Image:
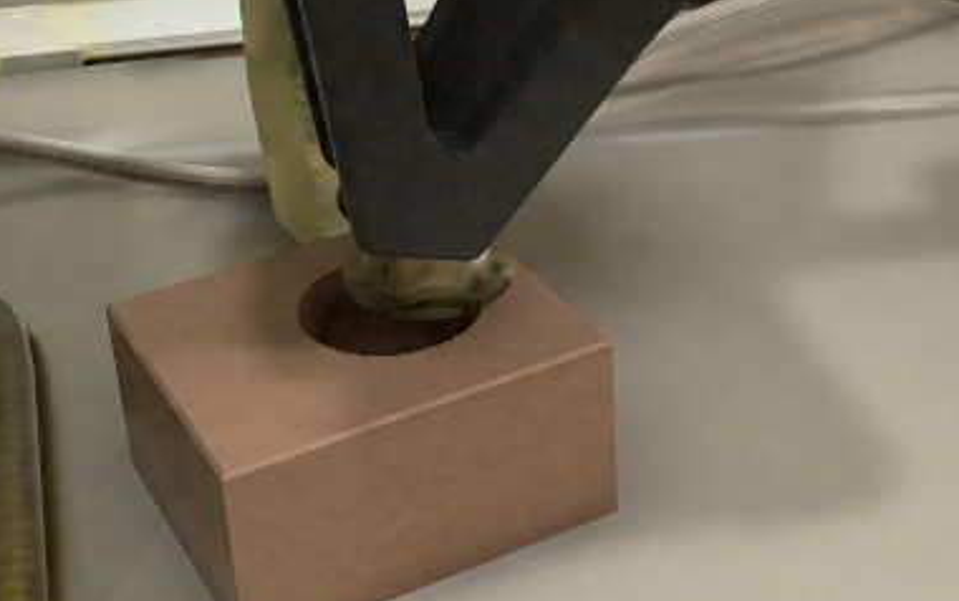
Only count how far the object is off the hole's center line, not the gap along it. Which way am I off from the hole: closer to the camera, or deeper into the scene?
Deeper into the scene.
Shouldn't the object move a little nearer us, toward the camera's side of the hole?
Yes
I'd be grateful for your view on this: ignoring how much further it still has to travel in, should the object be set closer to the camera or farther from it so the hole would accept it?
closer
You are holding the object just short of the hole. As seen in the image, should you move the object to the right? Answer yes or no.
No
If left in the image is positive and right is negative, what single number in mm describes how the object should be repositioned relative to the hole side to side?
+5 mm
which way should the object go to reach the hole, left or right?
left
